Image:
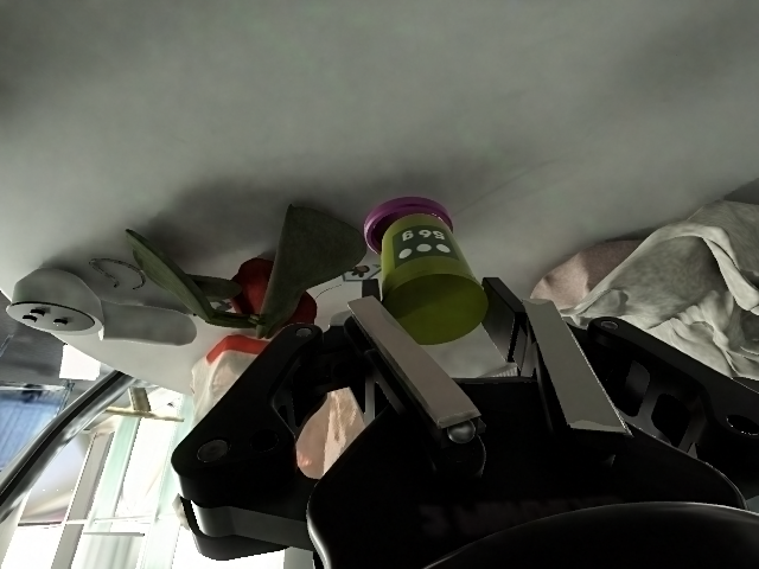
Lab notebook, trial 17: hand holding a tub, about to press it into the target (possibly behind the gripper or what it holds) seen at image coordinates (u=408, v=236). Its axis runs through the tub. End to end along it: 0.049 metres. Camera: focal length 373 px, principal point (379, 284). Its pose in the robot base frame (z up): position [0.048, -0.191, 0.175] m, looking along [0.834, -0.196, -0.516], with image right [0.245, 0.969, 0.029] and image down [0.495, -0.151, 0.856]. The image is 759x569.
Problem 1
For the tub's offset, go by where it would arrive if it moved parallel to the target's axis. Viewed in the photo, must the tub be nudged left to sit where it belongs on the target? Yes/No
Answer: Yes
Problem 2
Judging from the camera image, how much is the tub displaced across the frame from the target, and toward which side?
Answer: 4.0 mm toward the right
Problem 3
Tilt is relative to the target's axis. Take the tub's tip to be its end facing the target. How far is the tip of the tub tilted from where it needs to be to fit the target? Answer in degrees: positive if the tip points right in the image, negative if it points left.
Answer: -2.7°
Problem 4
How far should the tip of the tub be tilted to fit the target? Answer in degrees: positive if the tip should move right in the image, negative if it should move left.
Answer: +2.7°
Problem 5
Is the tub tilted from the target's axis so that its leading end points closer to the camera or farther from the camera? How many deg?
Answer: 13.8° farther
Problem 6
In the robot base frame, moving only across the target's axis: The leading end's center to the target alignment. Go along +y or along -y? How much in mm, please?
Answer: 5.1 mm -y
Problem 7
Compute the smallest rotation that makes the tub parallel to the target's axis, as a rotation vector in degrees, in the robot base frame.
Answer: [4, 13, 0]
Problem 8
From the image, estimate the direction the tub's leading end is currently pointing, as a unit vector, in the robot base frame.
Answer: [0.23, -0.07, -0.97]
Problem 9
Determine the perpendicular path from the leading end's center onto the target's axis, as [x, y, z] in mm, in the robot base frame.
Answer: [9.5, -5.1, 0.0]
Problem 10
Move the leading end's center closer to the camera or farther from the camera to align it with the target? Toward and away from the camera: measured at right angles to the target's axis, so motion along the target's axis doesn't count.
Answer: Farther
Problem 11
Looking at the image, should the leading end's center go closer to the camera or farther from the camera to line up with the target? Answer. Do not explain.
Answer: Farther
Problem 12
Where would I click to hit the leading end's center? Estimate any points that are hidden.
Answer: (416, 242)
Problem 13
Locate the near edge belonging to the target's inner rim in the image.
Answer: (406, 210)
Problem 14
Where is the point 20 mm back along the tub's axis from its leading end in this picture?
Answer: (421, 267)
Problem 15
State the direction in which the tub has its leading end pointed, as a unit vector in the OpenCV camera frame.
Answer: [-0.04, -0.70, 0.71]
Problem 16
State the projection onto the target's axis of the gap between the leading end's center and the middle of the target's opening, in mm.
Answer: 12.4
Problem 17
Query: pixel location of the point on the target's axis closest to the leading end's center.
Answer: (410, 253)
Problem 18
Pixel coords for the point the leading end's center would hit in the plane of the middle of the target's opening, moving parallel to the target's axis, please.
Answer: (414, 223)
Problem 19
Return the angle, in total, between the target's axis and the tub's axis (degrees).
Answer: 14.1
